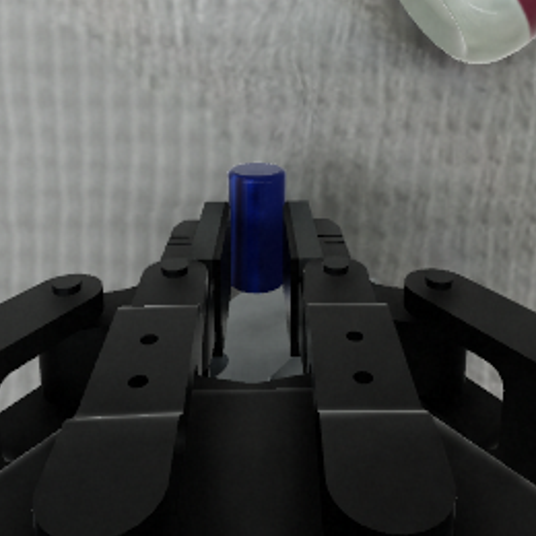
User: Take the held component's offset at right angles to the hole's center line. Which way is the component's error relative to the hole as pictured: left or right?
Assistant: Right

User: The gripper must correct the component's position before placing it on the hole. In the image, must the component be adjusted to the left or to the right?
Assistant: To the left

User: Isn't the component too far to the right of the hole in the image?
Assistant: Yes

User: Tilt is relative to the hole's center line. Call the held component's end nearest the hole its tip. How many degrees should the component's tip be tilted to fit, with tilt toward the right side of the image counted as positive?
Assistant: 10°

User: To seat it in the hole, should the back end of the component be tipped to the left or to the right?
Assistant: left

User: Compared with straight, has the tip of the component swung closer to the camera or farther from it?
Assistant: farther
